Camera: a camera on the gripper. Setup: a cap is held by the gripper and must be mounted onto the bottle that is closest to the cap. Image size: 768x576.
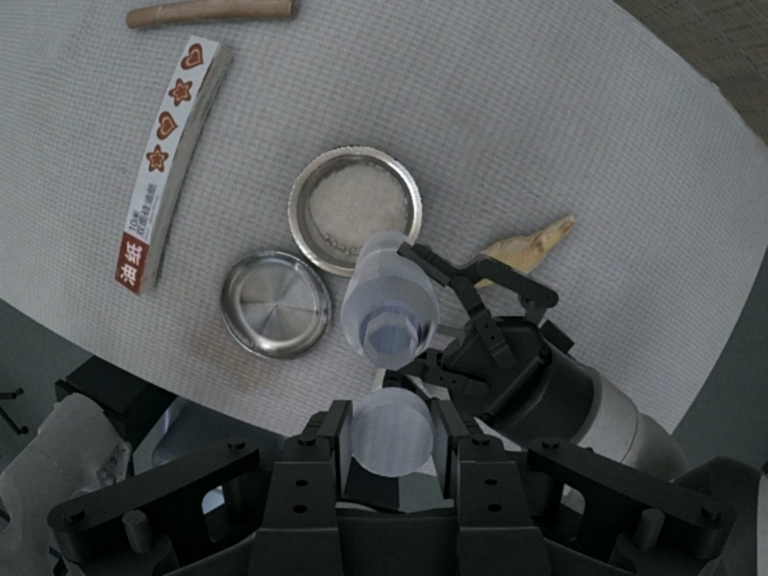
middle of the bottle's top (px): (390, 347)
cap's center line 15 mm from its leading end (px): (392, 439)
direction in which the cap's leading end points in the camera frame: [0.02, -0.02, 1.00]
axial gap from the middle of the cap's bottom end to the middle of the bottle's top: 38.1 mm
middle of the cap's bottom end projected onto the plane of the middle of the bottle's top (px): (390, 375)
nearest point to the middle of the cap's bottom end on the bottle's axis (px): (392, 393)

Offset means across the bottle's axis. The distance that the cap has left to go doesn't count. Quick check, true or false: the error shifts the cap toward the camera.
False

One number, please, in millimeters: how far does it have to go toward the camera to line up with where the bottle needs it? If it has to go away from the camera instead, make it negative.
+15.3 mm

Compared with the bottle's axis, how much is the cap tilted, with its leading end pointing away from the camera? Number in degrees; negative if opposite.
17.2

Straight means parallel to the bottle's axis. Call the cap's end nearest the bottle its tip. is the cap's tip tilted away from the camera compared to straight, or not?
yes

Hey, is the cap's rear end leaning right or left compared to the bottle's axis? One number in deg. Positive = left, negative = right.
0.3

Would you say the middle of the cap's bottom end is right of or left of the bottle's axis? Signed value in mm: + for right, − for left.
-0.4
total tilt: 17.2°
